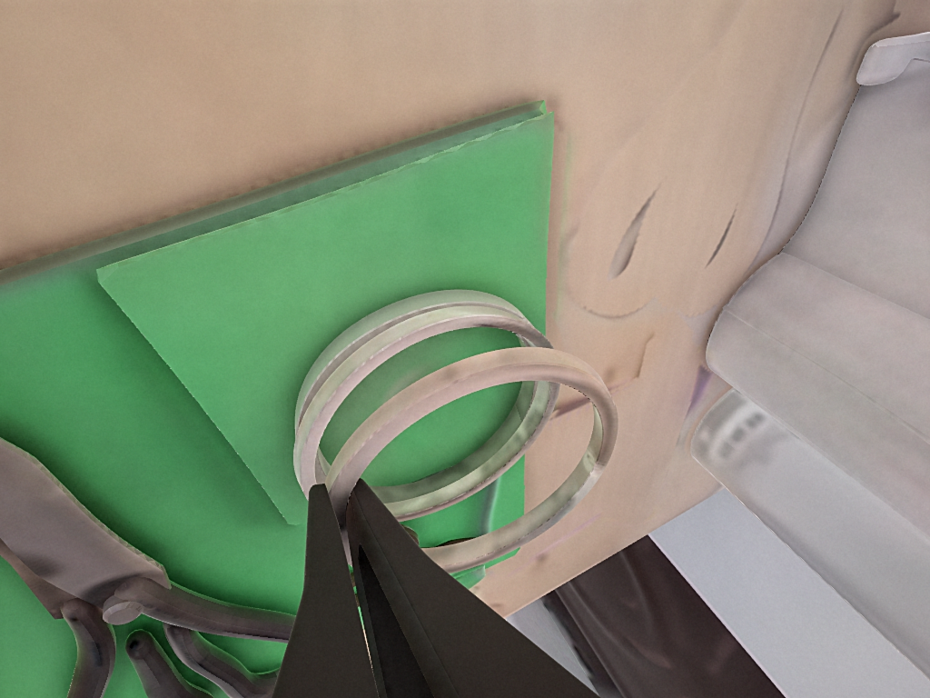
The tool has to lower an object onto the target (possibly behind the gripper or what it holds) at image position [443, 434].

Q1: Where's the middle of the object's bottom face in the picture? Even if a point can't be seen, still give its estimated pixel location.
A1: (478, 469)
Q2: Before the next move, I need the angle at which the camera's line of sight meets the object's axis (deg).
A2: 57
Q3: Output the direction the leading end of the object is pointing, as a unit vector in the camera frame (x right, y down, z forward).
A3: [-0.37, -0.60, 0.70]
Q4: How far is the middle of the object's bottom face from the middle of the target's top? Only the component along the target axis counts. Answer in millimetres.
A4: 17.3 mm
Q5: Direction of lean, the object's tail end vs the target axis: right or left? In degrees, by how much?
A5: 5° left
